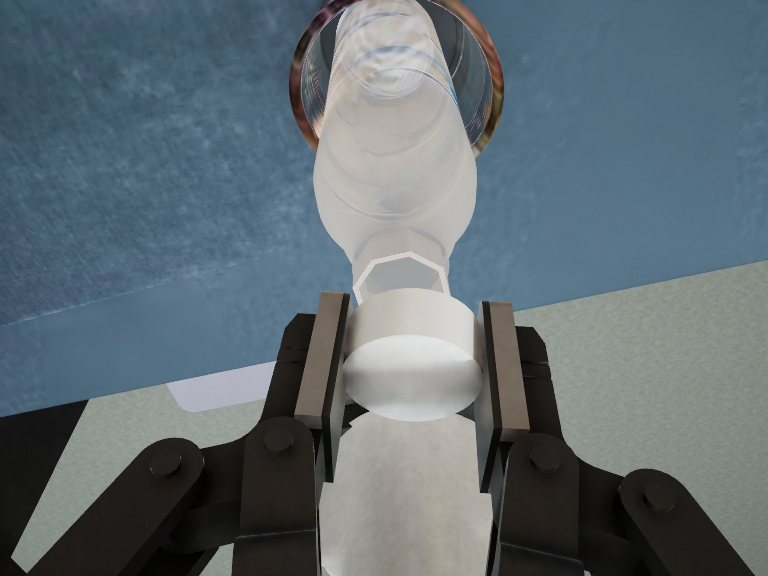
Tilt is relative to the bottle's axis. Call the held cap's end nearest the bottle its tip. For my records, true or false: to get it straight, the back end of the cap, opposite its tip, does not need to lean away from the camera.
True

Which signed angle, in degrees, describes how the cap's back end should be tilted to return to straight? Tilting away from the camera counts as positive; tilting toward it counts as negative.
-10°

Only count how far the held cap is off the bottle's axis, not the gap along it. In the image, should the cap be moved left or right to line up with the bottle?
Left

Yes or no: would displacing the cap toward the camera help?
No

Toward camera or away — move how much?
1.6 mm away from the camera.

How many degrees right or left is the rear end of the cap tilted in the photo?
5° left.

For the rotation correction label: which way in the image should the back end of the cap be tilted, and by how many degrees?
Right, 5°
